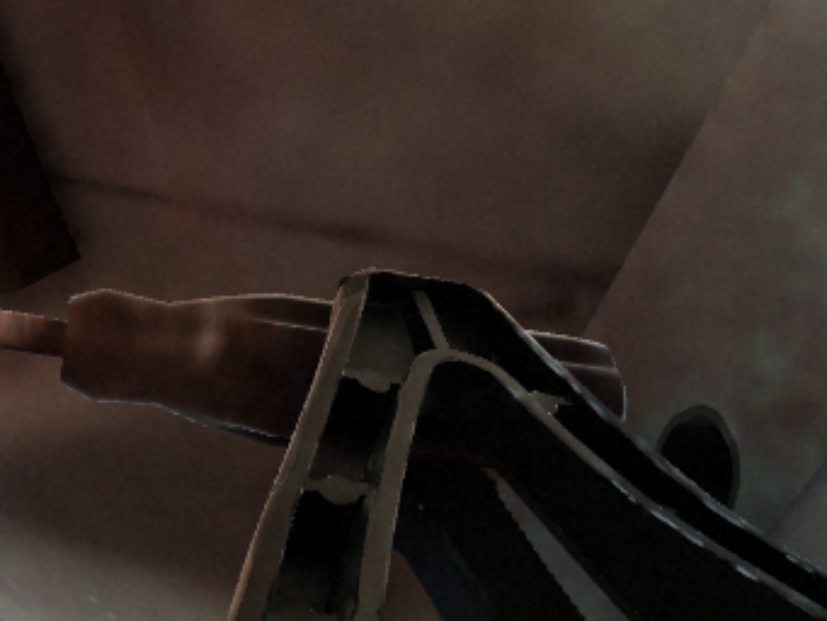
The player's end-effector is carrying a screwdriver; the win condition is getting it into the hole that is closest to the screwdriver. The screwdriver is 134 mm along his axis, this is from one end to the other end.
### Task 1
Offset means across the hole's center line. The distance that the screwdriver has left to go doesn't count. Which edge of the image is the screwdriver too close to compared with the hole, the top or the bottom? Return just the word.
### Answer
top

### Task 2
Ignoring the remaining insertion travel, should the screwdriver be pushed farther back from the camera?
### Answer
Yes.
